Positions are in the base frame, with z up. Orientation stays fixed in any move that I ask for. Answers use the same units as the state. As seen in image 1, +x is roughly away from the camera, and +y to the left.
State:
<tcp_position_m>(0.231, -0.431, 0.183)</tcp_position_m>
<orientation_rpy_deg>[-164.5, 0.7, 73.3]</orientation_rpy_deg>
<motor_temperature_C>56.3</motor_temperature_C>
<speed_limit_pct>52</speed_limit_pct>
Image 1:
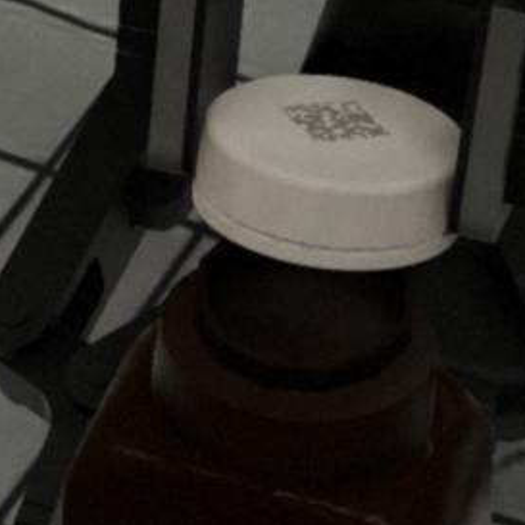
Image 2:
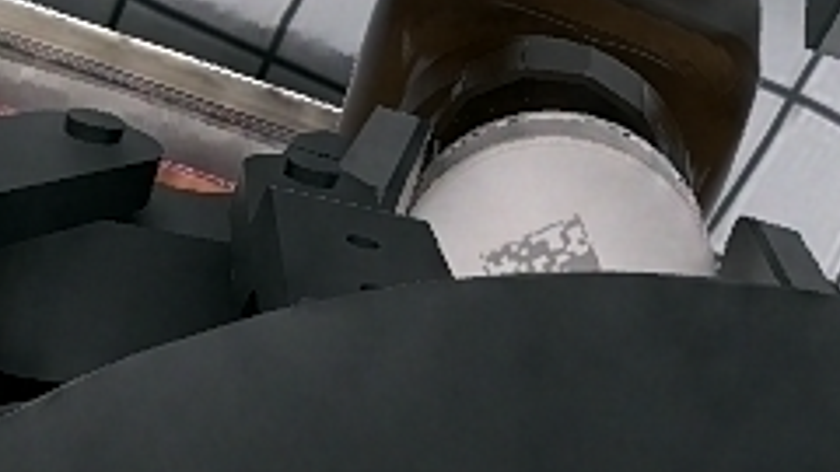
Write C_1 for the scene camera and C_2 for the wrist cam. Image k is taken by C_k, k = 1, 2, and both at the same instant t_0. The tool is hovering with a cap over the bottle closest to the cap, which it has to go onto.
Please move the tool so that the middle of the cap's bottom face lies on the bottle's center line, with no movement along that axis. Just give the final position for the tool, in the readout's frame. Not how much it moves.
(0.233, -0.429, 0.183)
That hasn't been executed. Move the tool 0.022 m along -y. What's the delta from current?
(0.000, -0.022, 0.000)
